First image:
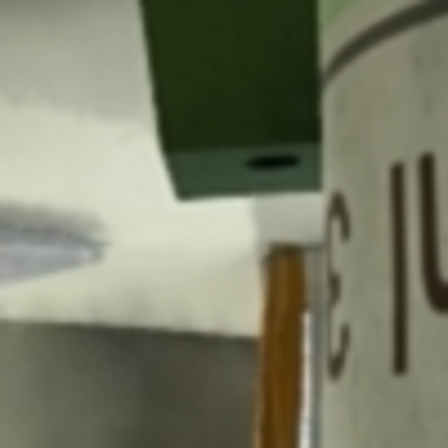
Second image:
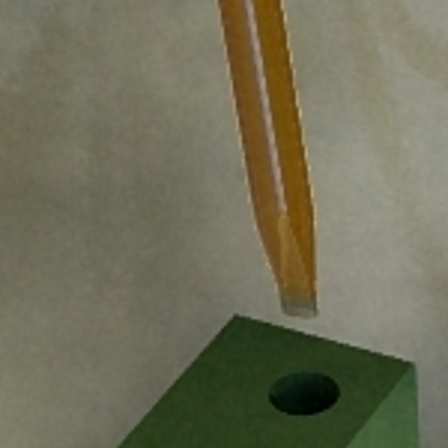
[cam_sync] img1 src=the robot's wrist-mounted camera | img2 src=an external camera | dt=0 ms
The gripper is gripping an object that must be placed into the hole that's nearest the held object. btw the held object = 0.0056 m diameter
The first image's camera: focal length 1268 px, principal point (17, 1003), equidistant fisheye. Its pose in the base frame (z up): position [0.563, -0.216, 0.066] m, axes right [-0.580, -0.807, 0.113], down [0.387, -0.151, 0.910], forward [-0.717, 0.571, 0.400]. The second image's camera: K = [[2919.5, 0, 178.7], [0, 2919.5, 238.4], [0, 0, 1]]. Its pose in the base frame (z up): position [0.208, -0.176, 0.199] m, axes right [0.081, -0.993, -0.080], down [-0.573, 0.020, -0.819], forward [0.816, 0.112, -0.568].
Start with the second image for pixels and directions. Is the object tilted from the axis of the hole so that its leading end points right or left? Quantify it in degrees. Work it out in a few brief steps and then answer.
Leading end at (300, 312)
20 mm back along its center line: (268, 118)
If it were straight, that would be at (287, 129)
The difference has a component of 17.9 px left
At about 11.38 px/mm, that's 17.9 / 11.38 = 1.6 mm
Its back end leans asin(1.6 / 20) = 5° that way, so its leading end points right
Answer: right, 5°

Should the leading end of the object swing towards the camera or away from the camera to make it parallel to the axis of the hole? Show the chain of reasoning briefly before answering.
Leading end at (300, 312)
20 mm back along its center line: (268, 118)
If it were straight, that would be at (287, 129)
The difference has a component of 14.2 px away from the camera
At about 6.11 px/mm, that's 14.2 / 6.11 = 2.3 mm
Its back end leans asin(2.3 / 20) = 7° that way, so its leading end points towards the camera
Answer: away
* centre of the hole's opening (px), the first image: (273, 162)
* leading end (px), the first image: (287, 243)
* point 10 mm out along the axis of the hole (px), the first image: (282, 243)
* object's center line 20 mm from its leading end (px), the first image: (282, 408)
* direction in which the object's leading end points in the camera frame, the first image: [0.02, -0.93, -0.37]
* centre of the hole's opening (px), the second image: (304, 393)
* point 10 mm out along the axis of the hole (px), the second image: (297, 307)
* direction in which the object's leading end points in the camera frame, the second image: [0.16, 0.87, 0.46]
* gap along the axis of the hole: 9.9 mm
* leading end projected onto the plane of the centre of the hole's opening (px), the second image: (306, 398)
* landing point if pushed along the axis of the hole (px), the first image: (277, 163)

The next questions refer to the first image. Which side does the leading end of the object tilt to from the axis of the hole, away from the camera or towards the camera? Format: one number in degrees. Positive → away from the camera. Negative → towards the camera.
+4
